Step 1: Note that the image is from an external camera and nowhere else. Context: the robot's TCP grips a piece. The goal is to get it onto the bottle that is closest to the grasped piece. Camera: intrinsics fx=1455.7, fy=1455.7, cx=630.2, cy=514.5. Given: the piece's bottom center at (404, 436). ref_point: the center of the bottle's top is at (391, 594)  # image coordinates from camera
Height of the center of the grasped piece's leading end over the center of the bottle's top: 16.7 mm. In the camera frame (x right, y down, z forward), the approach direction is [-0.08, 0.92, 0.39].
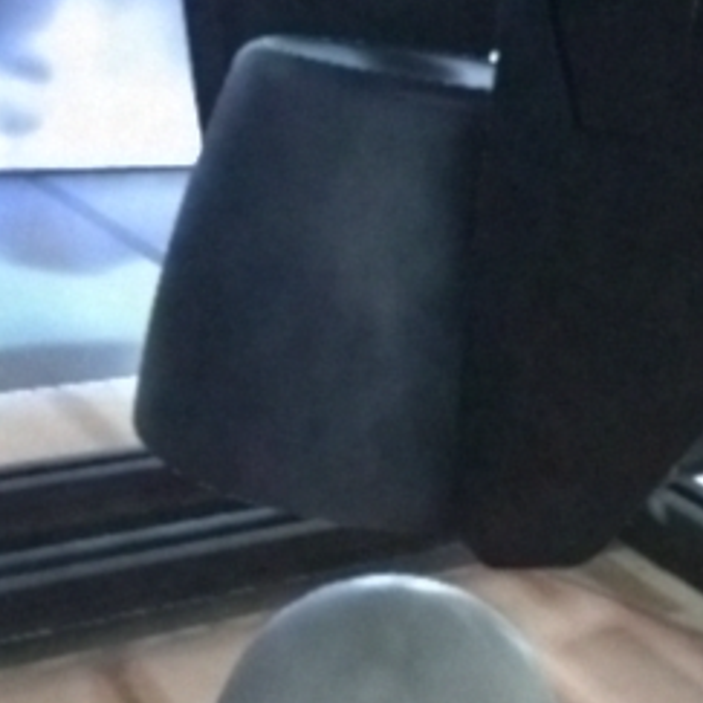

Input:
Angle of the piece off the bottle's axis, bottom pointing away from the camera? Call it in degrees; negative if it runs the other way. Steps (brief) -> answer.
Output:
Bottom at (404, 436)
30 mm back along its center line: (443, 82)
If it were straight, that would be at (410, 80)
The difference has a component of 1.2 px away from the camera
At about 1.6 px/mm, that's 1.2 / 1.6 = 0.7 mm
Its top leans asin(0.7 / 30) = 1° that way, so its bottom points towards the camera
So: -1
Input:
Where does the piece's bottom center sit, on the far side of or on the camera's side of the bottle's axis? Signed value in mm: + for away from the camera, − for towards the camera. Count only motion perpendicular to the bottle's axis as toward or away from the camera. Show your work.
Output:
Bottom at (404, 436), bottle at (391, 594)
Gap along the axis ≈ 16.7 mm
Pushed straight on, it lands at (402, 608)
Its miss has a component of 13.9 px towards the camera
Scale that way ≈ 4.88 px/mm
Offset = 13.9 / 4.88 = 2.8 mm
So: -2.8
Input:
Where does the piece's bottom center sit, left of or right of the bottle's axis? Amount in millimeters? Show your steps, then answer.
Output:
Bottom at (404, 436), bottle at (391, 594)
Gap along the axis ≈ 16.7 mm
Pushed straight on, it lands at (402, 608)
Its miss has a component of 11.3 px right
Scale that way ≈ 10.96 px/mm
Offset = 11.3 / 10.96 = 1.0 mm
So: 1.0 mm right
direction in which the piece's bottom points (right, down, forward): [-0.16, 0.92, 0.35]
